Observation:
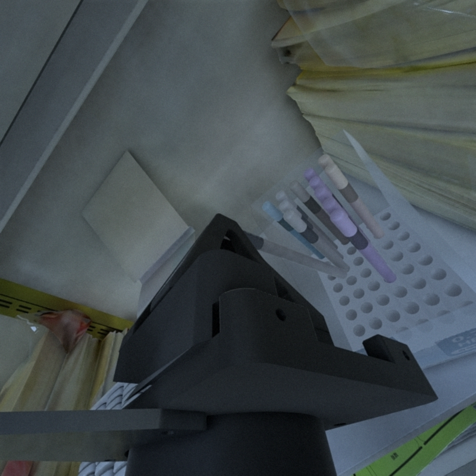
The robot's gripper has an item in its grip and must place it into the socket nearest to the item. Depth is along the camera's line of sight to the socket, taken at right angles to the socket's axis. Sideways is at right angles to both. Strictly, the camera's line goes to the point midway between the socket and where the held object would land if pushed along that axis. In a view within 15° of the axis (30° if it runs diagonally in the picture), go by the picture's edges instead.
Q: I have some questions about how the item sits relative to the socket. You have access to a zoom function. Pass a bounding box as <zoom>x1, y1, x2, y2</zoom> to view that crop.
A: <zoom>310, 220, 410, 320</zoom>
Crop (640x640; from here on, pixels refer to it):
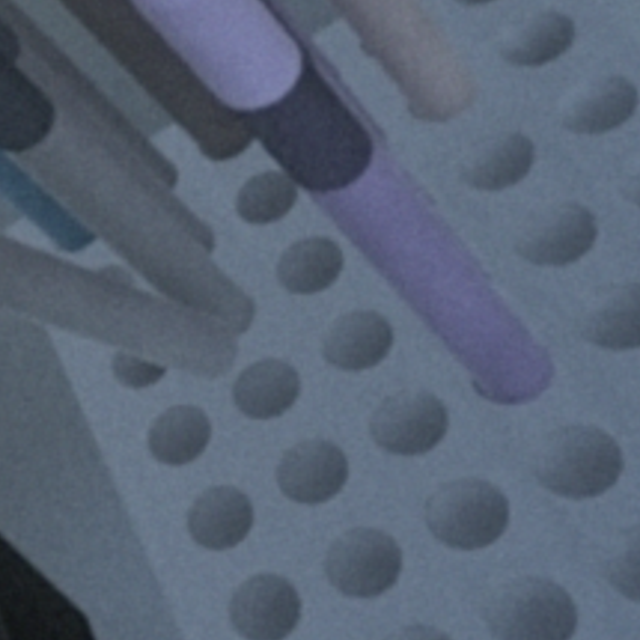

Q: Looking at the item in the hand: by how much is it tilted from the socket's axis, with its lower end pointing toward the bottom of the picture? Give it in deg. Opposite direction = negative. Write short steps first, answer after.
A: Lower end at [214, 351]
30 mm back along its center line: [80, 301]
If it were straight, that would be at [107, 255]
The difference has a component of 52.4 px toward the bottom of the picture
At about 7.98 px/mm, that's 52.4 / 7.98 = 6.6 mm
Its upper end leans asin(6.6 / 30) = 13° that way, so its lower end points toward the top of the picture
=> -13

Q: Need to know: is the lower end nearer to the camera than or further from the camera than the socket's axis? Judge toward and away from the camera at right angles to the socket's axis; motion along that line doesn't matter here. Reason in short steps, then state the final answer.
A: Lower end at [214, 351], socket at [264, 387]
Gap along the axis ≈ 10.8 mm
Pushed straight in, it lands at [248, 381]
Its miss has a component of 14.5 px further from the camera
Scale that way ≈ 6.6 px/mm
Offset = 14.5 / 6.6 = 2.2 mm
=> Further
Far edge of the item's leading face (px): [192, 332]
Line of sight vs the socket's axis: 32 deg
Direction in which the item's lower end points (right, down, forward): [0.80, 0.29, 0.53]
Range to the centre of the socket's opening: 24.1 cm
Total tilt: 13 deg
